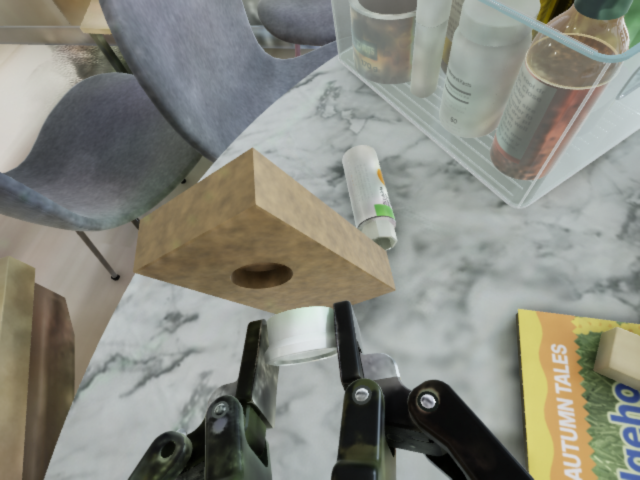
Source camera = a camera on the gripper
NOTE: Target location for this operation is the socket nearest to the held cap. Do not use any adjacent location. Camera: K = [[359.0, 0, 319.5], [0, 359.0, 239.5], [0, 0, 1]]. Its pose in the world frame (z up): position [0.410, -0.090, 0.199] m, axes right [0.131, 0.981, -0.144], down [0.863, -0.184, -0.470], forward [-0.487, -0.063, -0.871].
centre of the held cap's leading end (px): [300, 316]
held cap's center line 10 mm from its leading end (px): [304, 340]
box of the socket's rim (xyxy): [230, 262, 293, 288]
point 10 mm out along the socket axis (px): [263, 295]
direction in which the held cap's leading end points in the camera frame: [-0.17, -0.89, 0.42]
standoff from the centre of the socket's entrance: 27.7 mm
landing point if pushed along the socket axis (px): [294, 258]
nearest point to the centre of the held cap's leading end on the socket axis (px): [265, 331]
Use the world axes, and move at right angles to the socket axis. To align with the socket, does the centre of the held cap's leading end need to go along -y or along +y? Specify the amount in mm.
19.1 mm -y
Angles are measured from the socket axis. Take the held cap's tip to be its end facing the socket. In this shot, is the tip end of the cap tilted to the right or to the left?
It's tilted to the left.
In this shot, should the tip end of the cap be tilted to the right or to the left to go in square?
It should be tilted to the right.
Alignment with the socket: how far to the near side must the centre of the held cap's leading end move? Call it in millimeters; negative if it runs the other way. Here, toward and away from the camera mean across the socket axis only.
-16.4
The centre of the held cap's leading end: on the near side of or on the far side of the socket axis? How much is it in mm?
16.4 mm to the near side
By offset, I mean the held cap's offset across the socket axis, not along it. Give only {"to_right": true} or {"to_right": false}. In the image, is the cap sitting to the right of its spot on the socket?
{"to_right": true}
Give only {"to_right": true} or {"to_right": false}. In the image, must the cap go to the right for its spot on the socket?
{"to_right": false}
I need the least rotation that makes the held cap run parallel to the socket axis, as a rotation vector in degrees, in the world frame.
[0, -4, -2]
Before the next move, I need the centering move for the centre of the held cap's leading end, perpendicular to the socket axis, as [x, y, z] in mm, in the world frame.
[0.0, -19.1, -12.6]
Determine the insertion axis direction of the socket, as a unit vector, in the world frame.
[-1.00, 0.00, 0.00]
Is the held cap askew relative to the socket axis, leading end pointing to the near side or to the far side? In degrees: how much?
4 degrees to the near side
